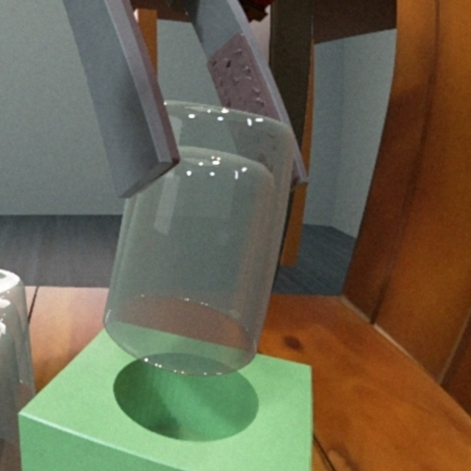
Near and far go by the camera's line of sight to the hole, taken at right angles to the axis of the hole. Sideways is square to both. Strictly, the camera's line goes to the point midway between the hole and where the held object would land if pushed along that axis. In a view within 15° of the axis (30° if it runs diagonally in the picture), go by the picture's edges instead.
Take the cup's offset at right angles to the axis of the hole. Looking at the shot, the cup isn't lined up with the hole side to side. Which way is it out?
Left
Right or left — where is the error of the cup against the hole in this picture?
Left
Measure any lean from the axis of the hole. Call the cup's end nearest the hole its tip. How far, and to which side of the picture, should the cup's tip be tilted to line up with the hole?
5° to the right
